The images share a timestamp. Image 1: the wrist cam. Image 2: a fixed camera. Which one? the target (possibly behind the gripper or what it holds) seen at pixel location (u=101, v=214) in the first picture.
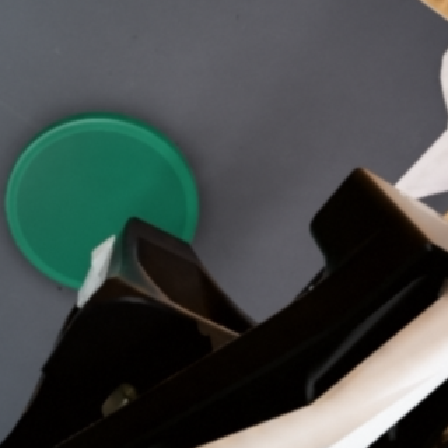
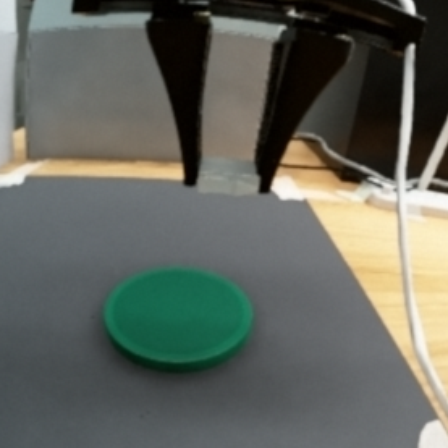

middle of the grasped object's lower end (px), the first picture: [133, 277]
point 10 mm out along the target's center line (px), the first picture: [99, 224]
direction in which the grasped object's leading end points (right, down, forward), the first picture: [-0.02, -0.55, 0.83]
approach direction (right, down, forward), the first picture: [0.03, -0.53, 0.85]
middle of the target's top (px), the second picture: [177, 307]
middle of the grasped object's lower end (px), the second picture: [227, 184]
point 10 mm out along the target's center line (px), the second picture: [177, 292]
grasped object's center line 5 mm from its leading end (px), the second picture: [228, 174]
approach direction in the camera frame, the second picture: [-0.18, 0.85, 0.49]
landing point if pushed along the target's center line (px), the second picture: [215, 314]
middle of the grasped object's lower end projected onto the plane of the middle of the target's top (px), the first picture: [136, 181]
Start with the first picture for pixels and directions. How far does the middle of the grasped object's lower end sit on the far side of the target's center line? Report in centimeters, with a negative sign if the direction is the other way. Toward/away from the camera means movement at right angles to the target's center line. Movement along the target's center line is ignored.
-1.75
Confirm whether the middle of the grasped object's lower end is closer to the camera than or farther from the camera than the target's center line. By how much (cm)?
1.75 cm closer
